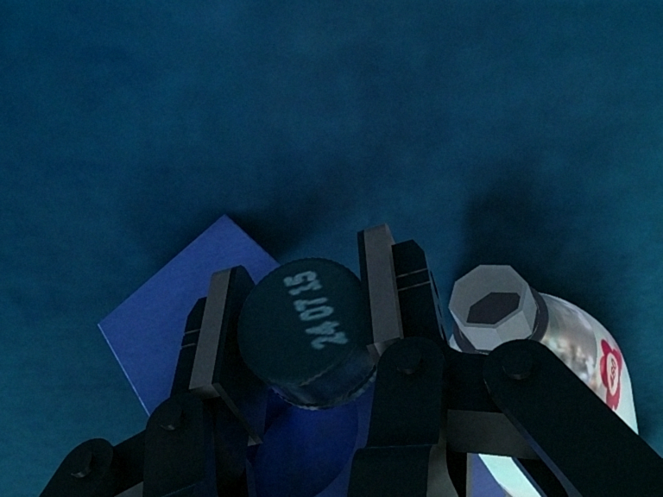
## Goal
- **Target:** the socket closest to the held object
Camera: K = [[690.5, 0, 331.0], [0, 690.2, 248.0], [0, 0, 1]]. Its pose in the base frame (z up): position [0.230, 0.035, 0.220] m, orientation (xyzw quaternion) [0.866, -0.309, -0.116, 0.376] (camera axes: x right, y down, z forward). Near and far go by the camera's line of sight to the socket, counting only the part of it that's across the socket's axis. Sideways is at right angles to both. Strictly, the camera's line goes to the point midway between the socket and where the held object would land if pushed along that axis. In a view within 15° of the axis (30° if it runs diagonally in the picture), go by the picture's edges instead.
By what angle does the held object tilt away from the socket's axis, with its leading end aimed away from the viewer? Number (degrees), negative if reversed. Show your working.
If it were straight, the held object would be seen about 42° from end-on
It's seen about 28° from end-on
Its back end leans 42 - 28 = 14° toward the viewer, so its leading end points away from the viewer
Answer: 14
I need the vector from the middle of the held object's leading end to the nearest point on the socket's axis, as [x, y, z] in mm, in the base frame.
[-14.8, 3.5, 13.4]
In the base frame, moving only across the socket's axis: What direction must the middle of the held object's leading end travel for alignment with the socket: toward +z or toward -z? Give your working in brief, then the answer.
Move to the right ≈ -20.1 mm, along [0.79, -0.19, -0.58]
Move away from the viewer ≈ -2.1 mm, along [-0.56, 0.13, -0.82]
z: -20.1 × -0.58 + -2.1 × -0.82 = 13.4 mm
Answer: +z
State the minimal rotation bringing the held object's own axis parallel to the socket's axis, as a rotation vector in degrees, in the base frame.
[-13, 3, 7]
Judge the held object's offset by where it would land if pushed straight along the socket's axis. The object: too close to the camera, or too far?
Too far
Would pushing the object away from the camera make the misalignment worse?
Yes
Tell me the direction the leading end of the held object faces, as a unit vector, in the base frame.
[-0.33, -0.91, -0.23]
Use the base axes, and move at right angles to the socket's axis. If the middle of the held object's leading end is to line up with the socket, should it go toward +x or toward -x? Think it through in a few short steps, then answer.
Move to the right ≈ -20.1 mm, along [0.79, -0.19, -0.58]
Move away from the viewer ≈ -2.1 mm, along [-0.56, 0.13, -0.82]
x: -20.1 × 0.79 + -2.1 × -0.56 = -14.7 mm
Answer: -x
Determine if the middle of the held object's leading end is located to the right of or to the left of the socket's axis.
right
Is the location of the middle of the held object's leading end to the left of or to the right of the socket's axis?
right
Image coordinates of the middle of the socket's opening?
(293,436)
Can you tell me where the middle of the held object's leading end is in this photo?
(325,345)
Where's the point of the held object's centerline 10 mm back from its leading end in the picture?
(311,329)
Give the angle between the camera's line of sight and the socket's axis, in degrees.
39 degrees
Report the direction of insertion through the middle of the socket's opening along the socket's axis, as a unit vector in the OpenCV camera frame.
[0.43, 0.62, 0.66]
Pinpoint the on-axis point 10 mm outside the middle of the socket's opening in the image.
(273,417)
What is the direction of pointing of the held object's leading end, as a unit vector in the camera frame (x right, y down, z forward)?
[0.30, 0.47, 0.83]
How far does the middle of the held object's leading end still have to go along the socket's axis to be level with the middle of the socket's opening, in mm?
13.1 mm
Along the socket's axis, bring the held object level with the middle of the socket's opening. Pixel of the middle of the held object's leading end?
(348,372)
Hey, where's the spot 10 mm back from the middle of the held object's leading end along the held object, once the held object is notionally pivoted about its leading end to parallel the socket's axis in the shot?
(306,322)
